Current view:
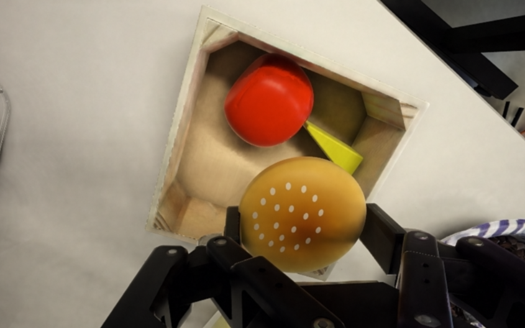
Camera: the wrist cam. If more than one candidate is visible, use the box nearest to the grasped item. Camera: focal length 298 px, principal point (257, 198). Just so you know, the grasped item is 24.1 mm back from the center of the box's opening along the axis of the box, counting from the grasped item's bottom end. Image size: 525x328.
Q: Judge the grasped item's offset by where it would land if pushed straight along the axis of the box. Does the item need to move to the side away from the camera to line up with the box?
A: No

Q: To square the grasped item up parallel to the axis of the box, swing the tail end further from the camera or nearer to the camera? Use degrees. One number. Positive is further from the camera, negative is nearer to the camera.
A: -1.7
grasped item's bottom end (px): (299, 214)
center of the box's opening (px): (276, 172)
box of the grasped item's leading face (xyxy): [238, 156, 360, 262]
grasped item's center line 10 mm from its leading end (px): (302, 223)
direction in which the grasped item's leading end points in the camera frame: [-0.05, -0.45, 0.89]
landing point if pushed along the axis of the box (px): (292, 196)
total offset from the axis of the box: 19.5 mm
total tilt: 1.7 deg
